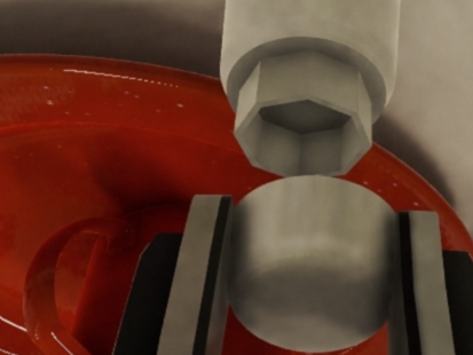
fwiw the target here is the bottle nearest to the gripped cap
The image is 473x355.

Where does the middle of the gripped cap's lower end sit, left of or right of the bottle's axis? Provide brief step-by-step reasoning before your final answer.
Leading end at [314, 238], bottle at [302, 140]
Gap along the axis ≈ 17.8 mm
Pushed straight on, it lands at [318, 162]
Its miss has a component of 17.3 px right
Scale that way ≈ 5.15 px/mm
Offset = 17.3 / 5.15 = 3.4 mm
So: right
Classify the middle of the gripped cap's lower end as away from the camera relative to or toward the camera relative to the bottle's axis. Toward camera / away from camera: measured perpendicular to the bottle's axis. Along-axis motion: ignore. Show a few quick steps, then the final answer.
Leading end at [314, 238], bottle at [302, 140]
Gap along the axis ≈ 17.8 mm
Pushed straight on, it lands at [318, 162]
Its miss has a component of 20.3 px away from the camera
Scale that way ≈ 3.23 px/mm
Offset = 20.3 / 3.23 = 6.3 mm
So: away
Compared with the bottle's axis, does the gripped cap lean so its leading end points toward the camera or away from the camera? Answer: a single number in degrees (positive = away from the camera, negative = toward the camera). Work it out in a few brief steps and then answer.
If it were straight, the gripped cap would be seen about 57° from end-on
It's seen about 49° from end-on
Its tail end leans 57 - 49 = 8° toward the camera, so its leading end points away from the camera
So: 8
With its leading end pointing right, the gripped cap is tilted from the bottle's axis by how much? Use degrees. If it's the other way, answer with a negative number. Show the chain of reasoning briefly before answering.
Leading end at [314, 238]
10 mm back along its center line: [312, 283]
If it were straight, that would be at [311, 287]
The difference has a component of 0.0 px left
At about 5.77 px/mm, that's 0.0 / 5.77 = 0.0 mm
Its tail end leans asin(0.0 / 10) = 0° that way
So: 0
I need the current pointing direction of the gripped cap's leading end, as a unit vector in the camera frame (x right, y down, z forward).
[0.04, -0.63, 0.77]
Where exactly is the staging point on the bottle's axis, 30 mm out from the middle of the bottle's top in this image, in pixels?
[292, 279]
